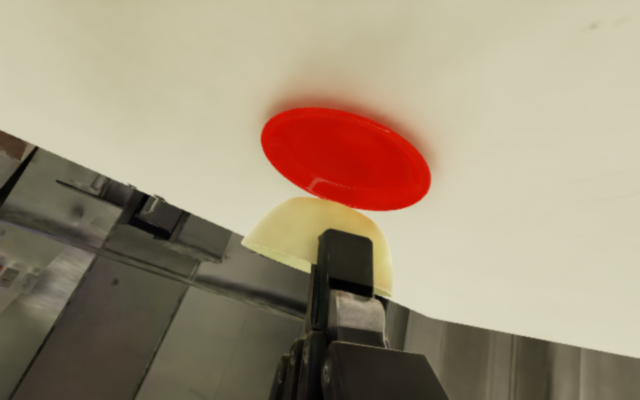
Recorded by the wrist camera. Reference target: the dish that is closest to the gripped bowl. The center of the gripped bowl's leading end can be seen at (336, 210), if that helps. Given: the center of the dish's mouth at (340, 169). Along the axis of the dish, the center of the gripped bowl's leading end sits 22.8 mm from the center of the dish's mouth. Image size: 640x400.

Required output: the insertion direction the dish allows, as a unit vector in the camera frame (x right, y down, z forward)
[0.31, -0.88, 0.37]
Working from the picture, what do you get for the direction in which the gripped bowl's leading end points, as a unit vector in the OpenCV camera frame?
[0.32, -0.90, 0.28]
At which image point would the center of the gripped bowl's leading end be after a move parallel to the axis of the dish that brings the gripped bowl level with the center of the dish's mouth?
(347, 175)
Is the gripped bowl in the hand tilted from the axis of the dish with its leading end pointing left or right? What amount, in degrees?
right, 1 deg
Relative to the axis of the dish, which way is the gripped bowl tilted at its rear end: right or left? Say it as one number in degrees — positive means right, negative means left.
-1
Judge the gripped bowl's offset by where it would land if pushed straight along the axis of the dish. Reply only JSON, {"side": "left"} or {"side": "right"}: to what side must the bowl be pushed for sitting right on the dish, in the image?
{"side": "left"}
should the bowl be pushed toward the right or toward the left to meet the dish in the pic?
toward the left
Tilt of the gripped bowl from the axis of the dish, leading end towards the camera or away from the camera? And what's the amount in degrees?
towards, 5 deg
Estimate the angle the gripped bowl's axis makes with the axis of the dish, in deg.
5 deg
